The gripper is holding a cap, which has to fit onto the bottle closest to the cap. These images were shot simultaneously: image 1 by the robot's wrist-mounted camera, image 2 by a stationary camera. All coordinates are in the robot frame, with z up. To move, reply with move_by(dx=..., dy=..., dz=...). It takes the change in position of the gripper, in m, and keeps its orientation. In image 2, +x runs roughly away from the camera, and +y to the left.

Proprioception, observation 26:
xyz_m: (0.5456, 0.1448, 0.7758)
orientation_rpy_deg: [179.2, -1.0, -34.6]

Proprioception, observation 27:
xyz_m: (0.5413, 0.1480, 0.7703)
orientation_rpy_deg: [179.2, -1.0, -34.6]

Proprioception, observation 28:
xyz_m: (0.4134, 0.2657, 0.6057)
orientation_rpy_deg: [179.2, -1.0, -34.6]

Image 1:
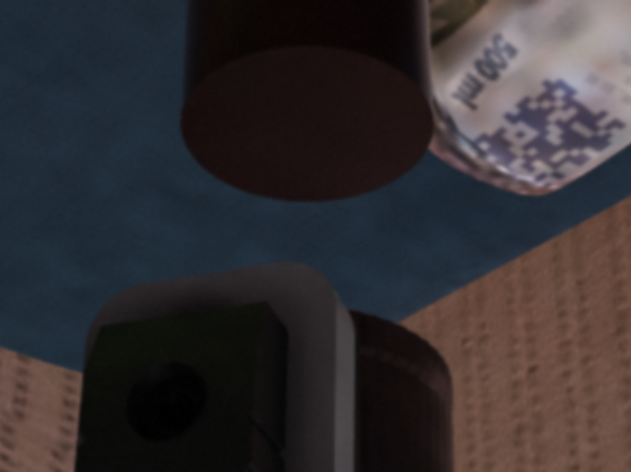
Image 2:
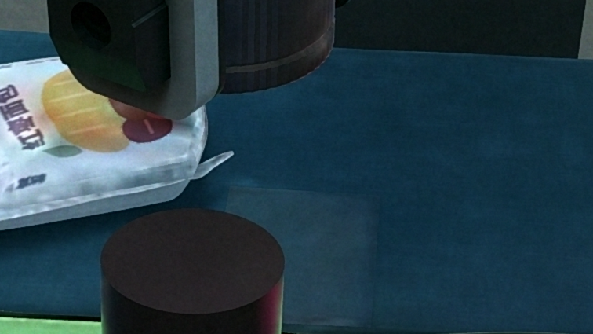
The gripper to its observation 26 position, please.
move_by(dx=0.1322, dy=-0.1209, dz=0.1701)
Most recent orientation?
[179.2, -1.0, -34.6]
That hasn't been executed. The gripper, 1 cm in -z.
move_by(dx=0.0000, dy=0.0000, dz=-0.0100)
